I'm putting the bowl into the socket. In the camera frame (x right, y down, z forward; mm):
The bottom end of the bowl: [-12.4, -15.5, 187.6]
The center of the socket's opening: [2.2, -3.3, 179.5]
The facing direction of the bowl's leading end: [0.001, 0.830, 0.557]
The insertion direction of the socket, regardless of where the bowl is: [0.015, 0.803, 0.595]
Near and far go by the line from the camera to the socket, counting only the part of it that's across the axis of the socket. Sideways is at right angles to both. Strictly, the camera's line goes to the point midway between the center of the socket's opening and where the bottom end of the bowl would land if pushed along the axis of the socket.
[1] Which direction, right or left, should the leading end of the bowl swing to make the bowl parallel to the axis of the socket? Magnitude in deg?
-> 1° right
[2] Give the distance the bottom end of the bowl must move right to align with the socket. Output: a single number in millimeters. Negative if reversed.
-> 14.0
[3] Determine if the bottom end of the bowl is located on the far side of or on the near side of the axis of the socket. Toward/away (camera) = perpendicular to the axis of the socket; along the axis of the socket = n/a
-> Far side
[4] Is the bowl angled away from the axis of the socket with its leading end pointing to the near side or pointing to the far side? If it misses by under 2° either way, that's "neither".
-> Near side
